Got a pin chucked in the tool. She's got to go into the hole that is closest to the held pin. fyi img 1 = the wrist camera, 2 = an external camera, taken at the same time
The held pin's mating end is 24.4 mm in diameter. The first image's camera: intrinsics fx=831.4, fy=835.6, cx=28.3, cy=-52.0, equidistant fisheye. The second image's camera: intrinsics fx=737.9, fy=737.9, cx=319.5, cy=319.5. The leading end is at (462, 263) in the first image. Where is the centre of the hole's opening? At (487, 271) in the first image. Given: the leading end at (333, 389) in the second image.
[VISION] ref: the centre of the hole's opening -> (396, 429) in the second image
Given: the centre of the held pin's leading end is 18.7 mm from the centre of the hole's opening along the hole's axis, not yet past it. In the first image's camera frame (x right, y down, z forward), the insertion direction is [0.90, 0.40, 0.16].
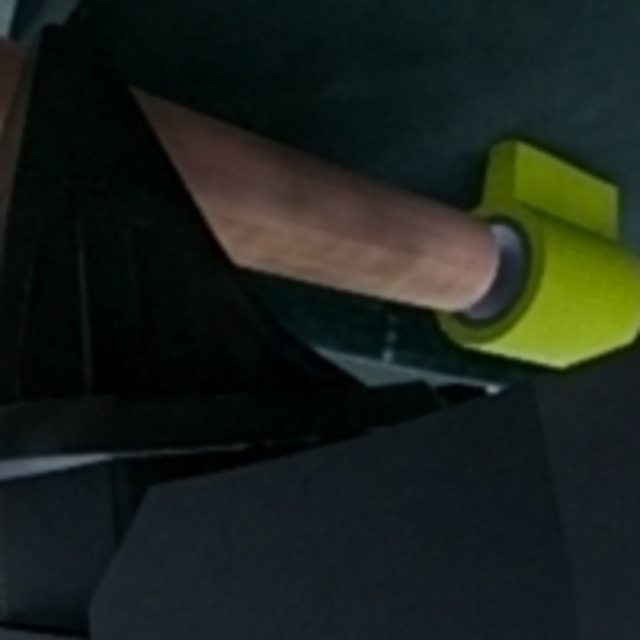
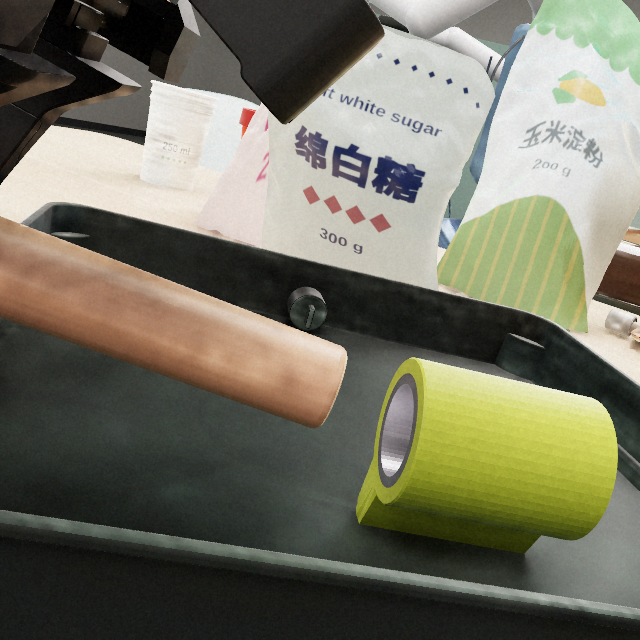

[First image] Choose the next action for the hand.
Tilt the pin's back end 8° away from the camera, pivoting on its leading end. Move the pin 8.3 mm away from the camera. Then push it straight in.

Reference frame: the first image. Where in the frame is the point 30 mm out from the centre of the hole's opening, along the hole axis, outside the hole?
(411, 246)

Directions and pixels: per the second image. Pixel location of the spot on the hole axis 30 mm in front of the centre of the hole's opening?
(290, 407)

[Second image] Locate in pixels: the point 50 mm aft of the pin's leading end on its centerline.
(161, 326)

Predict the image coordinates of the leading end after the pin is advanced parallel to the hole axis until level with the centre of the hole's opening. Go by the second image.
(397, 403)

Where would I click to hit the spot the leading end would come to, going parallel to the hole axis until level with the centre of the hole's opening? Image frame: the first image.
(508, 278)

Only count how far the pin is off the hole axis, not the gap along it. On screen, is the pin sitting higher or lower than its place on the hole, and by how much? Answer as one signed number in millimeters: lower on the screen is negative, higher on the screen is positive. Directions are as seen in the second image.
+7.1 mm
